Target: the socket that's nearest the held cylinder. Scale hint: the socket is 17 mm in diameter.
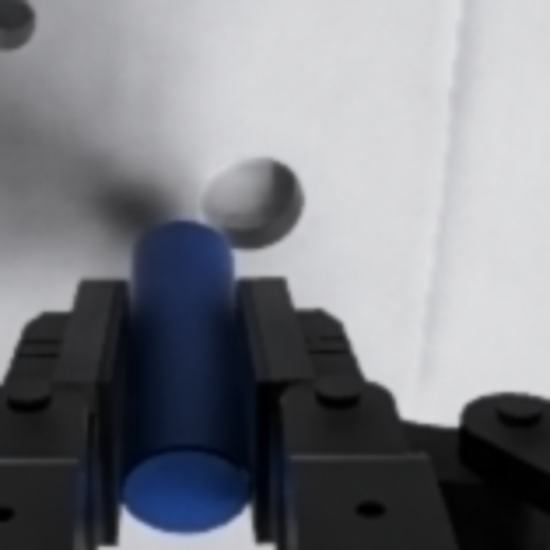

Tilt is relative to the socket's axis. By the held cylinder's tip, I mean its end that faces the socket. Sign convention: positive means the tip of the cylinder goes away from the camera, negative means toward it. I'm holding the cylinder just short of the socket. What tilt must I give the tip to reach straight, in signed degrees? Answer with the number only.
3
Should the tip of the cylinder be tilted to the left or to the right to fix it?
The tip should be tilted to the left.
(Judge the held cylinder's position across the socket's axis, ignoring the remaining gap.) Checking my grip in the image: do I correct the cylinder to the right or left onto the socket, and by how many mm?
Right, 12.5 mm
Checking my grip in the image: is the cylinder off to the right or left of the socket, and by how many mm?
Left, 12.5 mm
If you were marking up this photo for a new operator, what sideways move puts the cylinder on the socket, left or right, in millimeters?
Right, 12.5 mm
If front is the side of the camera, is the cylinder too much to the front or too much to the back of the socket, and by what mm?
Too much to the back, 2.3 mm.
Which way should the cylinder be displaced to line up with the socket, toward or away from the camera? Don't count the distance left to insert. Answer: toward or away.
toward
